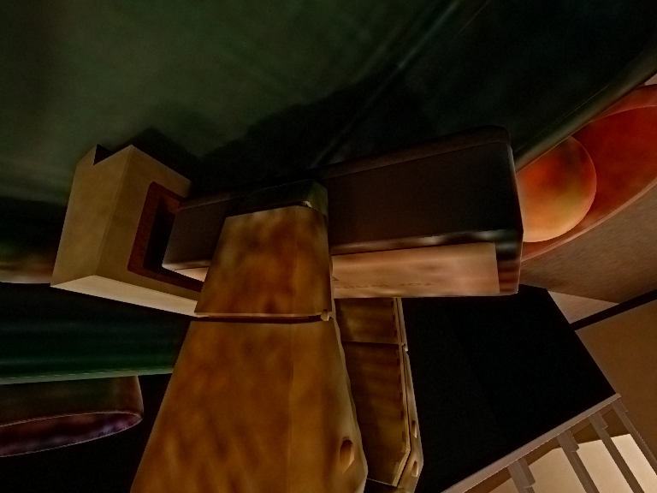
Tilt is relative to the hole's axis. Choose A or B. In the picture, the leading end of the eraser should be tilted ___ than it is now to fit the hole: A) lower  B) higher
A
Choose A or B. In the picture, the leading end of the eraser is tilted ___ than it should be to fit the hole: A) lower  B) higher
B
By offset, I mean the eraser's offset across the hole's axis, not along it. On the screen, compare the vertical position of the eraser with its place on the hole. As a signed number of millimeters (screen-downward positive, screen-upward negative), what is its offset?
+2 mm
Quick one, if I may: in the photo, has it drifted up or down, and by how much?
Down, 2 mm
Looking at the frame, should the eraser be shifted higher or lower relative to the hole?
Higher
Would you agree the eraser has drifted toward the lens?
Yes
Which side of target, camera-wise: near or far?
Near.
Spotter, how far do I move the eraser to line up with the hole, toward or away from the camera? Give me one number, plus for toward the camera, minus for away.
-3 mm
